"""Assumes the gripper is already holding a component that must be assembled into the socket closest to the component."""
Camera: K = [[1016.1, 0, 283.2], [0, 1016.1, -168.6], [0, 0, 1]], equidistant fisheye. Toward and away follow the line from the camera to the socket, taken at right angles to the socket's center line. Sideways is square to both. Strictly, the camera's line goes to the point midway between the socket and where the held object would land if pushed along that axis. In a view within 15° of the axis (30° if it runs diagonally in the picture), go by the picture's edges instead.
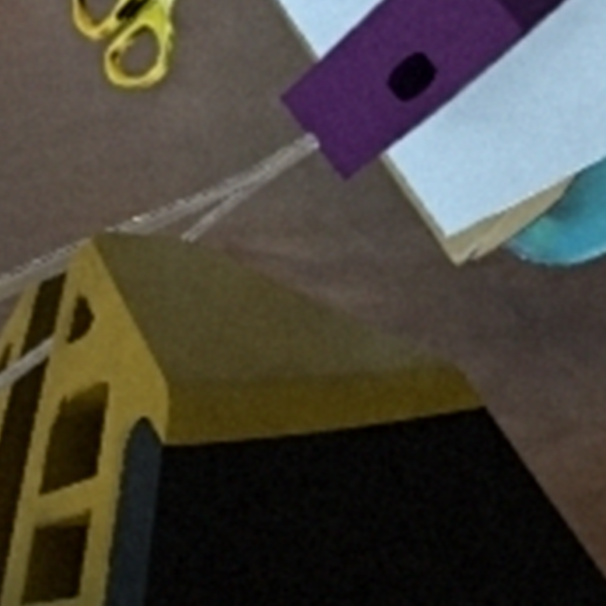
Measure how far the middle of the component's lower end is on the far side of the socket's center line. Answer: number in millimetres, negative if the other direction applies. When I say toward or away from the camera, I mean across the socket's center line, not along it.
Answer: +4
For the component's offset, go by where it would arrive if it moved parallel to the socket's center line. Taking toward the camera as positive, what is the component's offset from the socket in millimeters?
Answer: -4 mm
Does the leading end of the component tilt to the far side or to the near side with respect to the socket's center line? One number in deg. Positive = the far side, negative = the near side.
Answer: -1
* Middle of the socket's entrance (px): (411, 77)
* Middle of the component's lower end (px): (310, 142)
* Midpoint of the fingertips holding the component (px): (114, 253)
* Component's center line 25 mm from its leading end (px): (199, 213)
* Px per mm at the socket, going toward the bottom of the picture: 6.2
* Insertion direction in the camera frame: [0.56, -0.10, 0.82]
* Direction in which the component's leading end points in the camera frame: [0.57, -0.12, 0.82]
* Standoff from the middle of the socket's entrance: 26 mm
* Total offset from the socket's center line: 4 mm
